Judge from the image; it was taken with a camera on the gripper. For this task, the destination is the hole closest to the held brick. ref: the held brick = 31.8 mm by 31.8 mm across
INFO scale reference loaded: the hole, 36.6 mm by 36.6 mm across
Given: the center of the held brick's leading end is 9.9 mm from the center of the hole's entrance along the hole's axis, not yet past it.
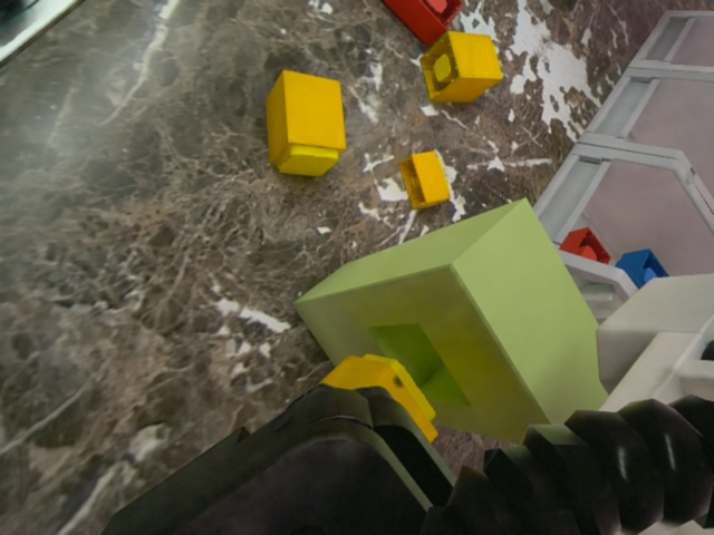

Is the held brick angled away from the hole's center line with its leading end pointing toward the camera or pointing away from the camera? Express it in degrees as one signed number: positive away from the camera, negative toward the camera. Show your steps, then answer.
Leading end at (399, 383)
10 mm back along its center line: (381, 401)
If it were straight, that would be at (381, 401)
The difference has a component of 0.8 px away from the camera
At about 0.92 px/mm, that's 0.8 / 0.92 = 0.9 mm
Its back end leans asin(0.9 / 10) = 5° that way, so its leading end points toward the camera
=> -5
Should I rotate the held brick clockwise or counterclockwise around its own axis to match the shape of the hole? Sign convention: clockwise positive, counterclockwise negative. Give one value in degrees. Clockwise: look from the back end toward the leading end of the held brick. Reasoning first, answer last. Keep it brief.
Across its leading end, its midline runs from (380, 355) to (418, 409)
Matched to the hole, that would run from (379, 355) to (419, 410)
So it's rolled about 2° clockwise
=> -2
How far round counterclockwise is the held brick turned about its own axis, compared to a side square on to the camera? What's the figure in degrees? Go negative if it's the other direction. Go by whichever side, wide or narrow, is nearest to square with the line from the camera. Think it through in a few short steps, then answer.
Across its leading end, its midline runs from (380, 355) to (418, 409)
Square to the camera, that would run from (374, 357) to (425, 410)
So it's rolled about 28° clockwise
=> -28
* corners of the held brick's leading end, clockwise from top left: (364, 352), (399, 359), (439, 417), (400, 403)
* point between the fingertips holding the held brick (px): (339, 434)
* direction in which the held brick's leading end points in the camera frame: [0.71, -0.58, 0.40]
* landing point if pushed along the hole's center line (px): (416, 366)
